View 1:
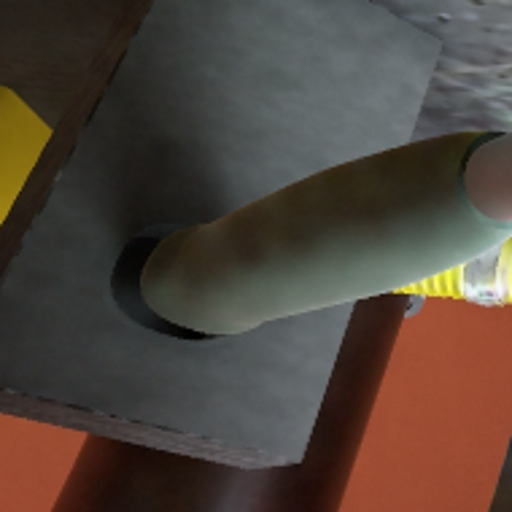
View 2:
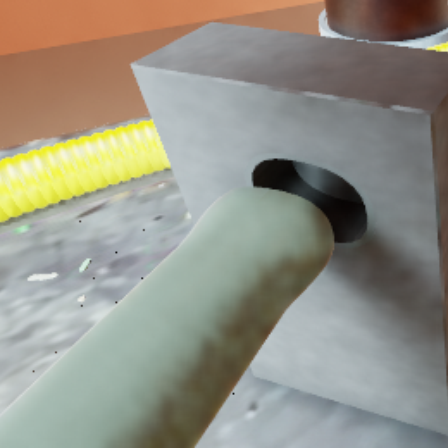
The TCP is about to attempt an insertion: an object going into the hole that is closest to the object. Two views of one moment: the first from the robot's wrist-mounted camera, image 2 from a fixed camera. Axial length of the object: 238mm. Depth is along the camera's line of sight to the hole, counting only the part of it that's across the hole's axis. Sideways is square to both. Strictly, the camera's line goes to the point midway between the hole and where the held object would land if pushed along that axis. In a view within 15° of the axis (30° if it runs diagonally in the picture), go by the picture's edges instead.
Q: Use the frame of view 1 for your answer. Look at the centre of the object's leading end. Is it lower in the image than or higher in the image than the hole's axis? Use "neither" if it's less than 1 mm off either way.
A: Lower
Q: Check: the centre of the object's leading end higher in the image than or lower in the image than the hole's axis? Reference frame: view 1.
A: Lower
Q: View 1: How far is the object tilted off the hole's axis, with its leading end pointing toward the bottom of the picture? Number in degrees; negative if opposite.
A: -0.5
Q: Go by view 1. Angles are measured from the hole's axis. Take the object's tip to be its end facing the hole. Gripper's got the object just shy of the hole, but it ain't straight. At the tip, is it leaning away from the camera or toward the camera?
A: Away
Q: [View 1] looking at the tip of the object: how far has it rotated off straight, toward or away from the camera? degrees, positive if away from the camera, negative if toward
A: +6.9°
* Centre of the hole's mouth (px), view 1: [186, 282]
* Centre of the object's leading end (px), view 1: [206, 282]
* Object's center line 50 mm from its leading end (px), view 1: [296, 252]
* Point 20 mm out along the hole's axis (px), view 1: [229, 266]
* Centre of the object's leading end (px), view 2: [281, 223]
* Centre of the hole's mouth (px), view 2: [309, 202]
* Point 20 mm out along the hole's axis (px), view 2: [253, 266]
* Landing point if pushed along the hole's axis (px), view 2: [304, 197]
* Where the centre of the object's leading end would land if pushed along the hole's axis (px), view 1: [188, 289]
